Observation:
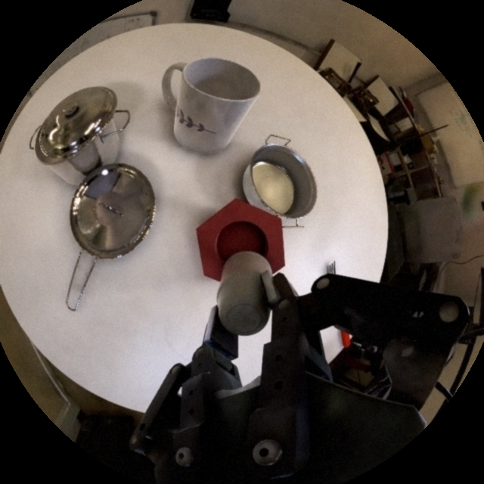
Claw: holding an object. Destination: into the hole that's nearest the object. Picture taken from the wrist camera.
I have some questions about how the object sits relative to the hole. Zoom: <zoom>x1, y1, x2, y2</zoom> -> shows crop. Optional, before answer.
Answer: <zoom>180, 170, 330, 320</zoom>
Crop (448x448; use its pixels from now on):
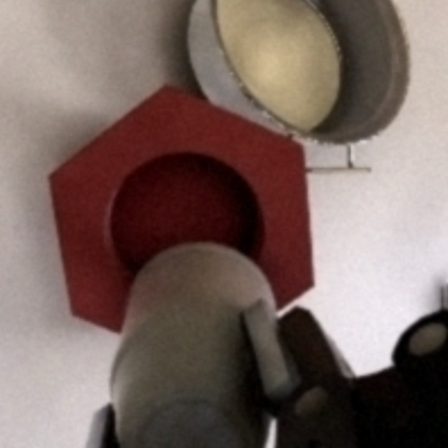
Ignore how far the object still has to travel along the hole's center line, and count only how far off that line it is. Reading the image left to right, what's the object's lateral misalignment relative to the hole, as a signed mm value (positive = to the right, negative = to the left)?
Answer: +2.7 mm
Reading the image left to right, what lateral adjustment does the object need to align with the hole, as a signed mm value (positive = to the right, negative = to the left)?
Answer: -2.7 mm
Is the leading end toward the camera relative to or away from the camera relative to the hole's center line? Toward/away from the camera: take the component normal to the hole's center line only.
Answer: Away
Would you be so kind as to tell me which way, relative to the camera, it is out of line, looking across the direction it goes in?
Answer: Away from the camera
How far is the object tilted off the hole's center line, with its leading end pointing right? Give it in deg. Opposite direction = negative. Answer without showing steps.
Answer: 3.5
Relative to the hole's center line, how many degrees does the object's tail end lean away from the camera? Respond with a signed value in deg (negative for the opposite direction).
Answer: -1.2
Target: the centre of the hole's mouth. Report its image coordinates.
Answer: (184, 233)
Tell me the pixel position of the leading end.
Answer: (200, 313)
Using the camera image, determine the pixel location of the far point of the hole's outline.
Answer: (191, 308)
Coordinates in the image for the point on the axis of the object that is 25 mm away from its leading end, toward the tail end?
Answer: (198, 346)
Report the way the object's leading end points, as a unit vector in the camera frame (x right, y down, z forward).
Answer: [0.05, -0.16, 0.99]
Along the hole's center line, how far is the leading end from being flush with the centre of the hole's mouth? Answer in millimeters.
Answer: Unclear from nearly end-on: roughly 0 to 12 mm. A look from the side would settle it.
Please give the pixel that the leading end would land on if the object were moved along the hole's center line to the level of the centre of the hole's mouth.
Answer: (200, 307)
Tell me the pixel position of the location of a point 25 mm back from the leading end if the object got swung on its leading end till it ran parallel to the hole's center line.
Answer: (204, 347)
